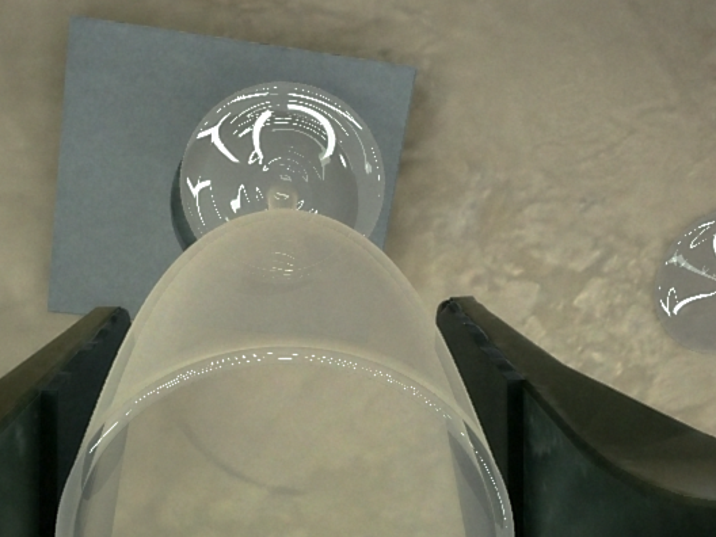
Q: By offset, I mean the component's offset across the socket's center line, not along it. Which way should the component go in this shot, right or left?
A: It should go left.
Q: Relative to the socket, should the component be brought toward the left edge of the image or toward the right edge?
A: It should be brought toward the left edge.
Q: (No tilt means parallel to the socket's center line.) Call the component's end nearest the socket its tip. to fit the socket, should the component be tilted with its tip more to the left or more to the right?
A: left
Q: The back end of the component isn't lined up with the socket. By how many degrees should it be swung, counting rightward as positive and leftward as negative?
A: +7.1°
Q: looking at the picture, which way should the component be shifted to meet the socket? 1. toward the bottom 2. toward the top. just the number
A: 1
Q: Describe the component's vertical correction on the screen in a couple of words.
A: Move it down
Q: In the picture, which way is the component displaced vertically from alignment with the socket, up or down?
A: Up
